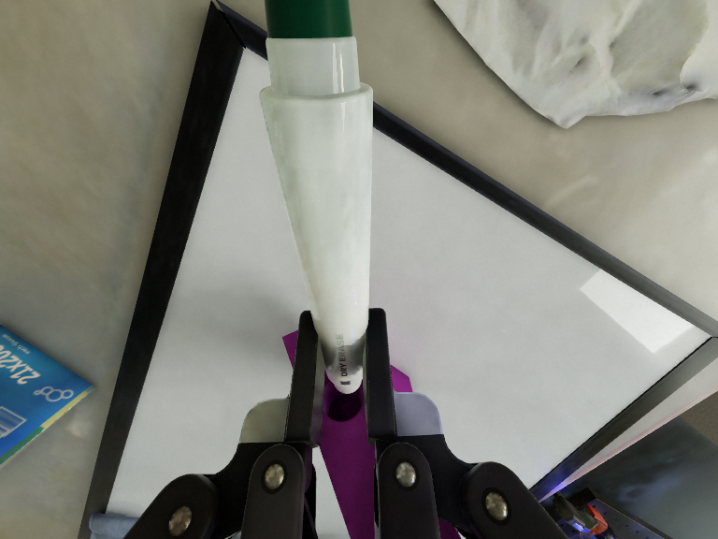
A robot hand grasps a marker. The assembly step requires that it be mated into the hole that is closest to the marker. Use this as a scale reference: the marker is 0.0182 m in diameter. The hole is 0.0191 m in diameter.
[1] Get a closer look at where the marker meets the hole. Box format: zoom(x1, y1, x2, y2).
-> zoom(260, 300, 430, 470)
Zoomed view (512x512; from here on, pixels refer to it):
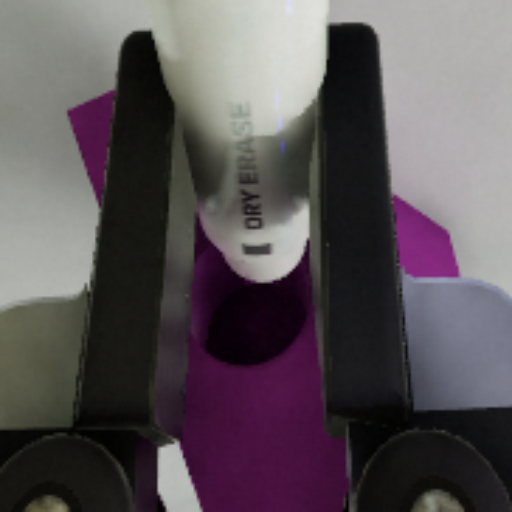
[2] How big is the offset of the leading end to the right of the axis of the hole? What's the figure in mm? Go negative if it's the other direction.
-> 4.2
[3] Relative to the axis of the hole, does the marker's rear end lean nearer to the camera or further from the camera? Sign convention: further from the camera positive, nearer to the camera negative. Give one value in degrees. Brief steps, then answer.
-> Leading end at [264, 239]
50 mm back along its center line: [244, 55]
If it were straight, that would be at [233, 70]
The difference has a component of 11.9 px further from the camera
At about 7.95 px/mm, that's 11.9 / 7.95 = 1.5 mm
Its rear end leans asin(1.5 / 50) = 2° that way, so its leading end points nearer to the camera
=> 2
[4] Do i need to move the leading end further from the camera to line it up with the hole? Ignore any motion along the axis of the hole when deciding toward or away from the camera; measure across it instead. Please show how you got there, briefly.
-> Leading end at [264, 239], hole at [247, 293]
Gap along the axis ≈ 1.6 mm
Pushed straight in, it lands at [264, 243]
Its miss has a component of 43.3 px further from the camera
Scale that way ≈ 6.76 px/mm
Offset = 43.3 / 6.76 = 6.4 mm
=> No
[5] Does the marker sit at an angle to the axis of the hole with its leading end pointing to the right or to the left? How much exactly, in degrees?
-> 2° left
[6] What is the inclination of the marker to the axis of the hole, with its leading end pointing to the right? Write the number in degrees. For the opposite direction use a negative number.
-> -2
